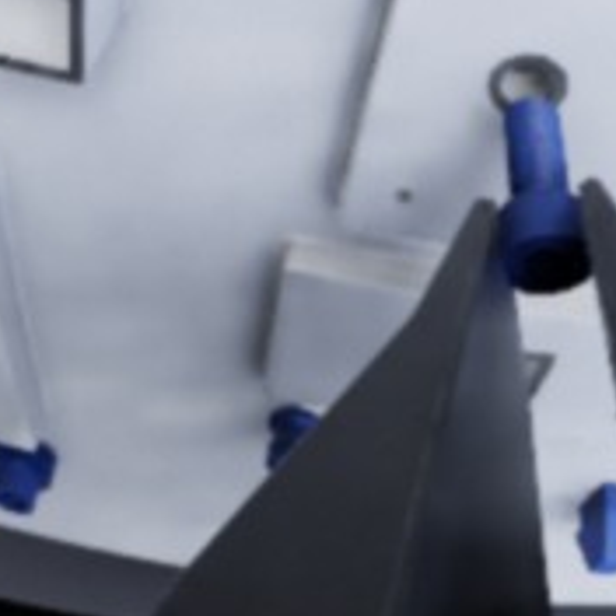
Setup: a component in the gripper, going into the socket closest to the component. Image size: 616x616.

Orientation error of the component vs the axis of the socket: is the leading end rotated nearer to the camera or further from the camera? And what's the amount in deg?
Nearer, 3.7 degrees

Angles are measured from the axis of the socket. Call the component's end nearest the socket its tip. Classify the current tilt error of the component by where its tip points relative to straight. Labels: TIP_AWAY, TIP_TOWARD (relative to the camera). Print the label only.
TIP_TOWARD

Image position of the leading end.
(531, 117)

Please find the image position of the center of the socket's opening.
(528, 87)

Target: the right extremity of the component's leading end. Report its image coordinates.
(559, 114)

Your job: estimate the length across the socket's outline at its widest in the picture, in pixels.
56 px

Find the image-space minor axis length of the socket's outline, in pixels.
44 px

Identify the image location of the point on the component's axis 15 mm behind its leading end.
(539, 190)

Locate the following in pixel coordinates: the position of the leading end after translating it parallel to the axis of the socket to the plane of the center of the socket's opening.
(528, 85)

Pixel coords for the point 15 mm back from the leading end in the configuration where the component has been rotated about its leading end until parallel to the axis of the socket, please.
(538, 186)
